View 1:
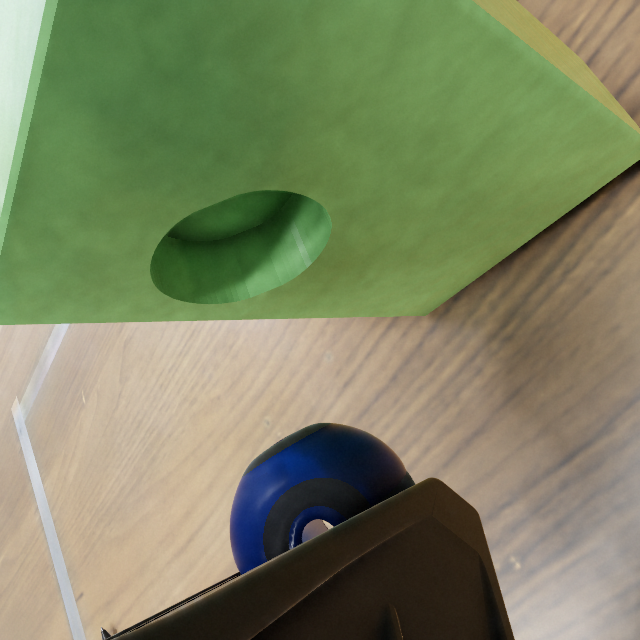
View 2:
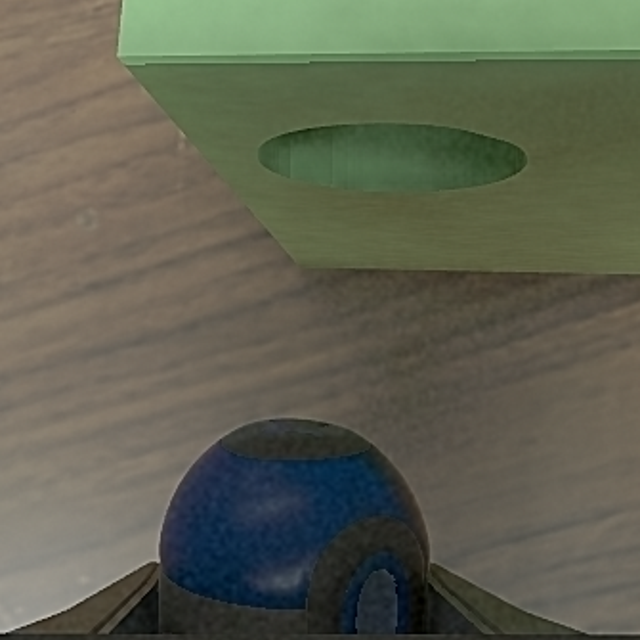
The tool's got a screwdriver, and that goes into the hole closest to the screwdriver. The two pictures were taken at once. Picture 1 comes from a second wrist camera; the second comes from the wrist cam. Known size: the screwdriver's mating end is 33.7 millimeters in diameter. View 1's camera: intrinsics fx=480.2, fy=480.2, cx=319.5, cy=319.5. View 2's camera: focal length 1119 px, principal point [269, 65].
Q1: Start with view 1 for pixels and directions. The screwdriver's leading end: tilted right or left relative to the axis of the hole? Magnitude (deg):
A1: 10° left
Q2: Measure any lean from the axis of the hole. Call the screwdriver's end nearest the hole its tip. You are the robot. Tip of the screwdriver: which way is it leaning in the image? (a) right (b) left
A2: b
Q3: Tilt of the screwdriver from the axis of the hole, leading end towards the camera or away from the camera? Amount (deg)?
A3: 10° towards
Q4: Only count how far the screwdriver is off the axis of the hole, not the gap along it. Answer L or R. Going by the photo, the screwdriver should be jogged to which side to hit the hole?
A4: R
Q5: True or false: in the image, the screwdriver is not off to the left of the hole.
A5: False
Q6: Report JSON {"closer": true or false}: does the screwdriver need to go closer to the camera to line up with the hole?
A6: {"closer": true}
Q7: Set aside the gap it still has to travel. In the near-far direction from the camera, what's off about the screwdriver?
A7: It's too far from the camera.
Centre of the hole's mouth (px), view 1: [245, 255]
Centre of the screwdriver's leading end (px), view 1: [281, 439]
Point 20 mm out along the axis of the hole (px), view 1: [278, 346]
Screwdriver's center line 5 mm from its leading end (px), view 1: [294, 463]
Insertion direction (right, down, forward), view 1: [-0.35, -0.86, 0.37]
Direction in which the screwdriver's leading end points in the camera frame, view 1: [-0.51, -0.84, 0.18]
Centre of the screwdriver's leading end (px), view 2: [297, 425]
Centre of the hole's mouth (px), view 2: [390, 161]
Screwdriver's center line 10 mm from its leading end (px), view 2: [295, 507]
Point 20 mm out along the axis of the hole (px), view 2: [388, 315]
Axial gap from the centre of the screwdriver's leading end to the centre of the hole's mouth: 33.7 mm
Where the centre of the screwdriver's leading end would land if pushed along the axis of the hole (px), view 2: [307, 165]
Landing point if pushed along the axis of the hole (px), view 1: [229, 288]
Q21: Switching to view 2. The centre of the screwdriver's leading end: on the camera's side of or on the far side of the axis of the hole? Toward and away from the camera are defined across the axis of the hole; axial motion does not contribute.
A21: Far side
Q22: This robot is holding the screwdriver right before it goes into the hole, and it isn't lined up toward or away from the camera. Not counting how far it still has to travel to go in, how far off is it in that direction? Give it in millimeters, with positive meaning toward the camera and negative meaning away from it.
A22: -3.6 mm
